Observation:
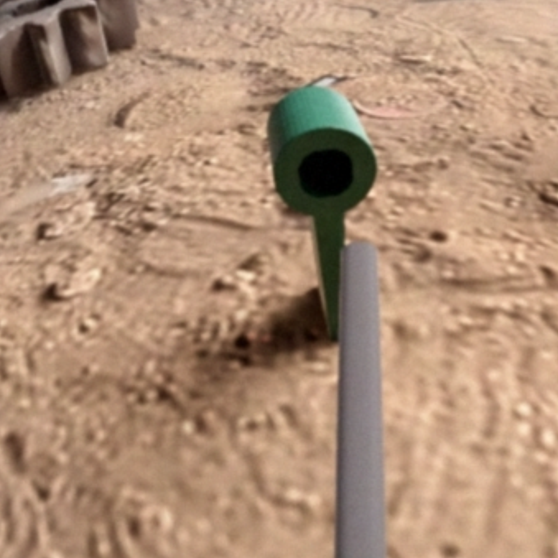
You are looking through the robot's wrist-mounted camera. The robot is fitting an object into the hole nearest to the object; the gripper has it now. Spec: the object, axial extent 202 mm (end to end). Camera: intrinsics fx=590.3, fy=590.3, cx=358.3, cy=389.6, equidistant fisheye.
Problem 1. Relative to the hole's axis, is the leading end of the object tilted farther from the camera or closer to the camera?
closer
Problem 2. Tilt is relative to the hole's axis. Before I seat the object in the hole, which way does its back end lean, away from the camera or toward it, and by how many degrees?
Away from the camera, by 3 degrees.
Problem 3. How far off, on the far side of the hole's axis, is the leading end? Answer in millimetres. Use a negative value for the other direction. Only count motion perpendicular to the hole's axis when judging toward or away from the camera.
12.2
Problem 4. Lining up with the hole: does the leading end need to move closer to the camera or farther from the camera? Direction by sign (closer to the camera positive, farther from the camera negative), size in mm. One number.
12.2
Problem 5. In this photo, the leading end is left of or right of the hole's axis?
right
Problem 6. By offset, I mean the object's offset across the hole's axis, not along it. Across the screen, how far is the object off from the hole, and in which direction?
1.9 mm to the right
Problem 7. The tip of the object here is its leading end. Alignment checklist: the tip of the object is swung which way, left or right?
right
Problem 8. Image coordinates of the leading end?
(359, 255)
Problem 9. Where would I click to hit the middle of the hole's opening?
(326, 174)
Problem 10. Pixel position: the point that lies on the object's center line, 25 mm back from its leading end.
(359, 328)
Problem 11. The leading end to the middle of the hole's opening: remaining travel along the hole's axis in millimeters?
24.6 mm
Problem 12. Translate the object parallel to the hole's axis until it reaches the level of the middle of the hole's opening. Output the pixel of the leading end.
(343, 206)
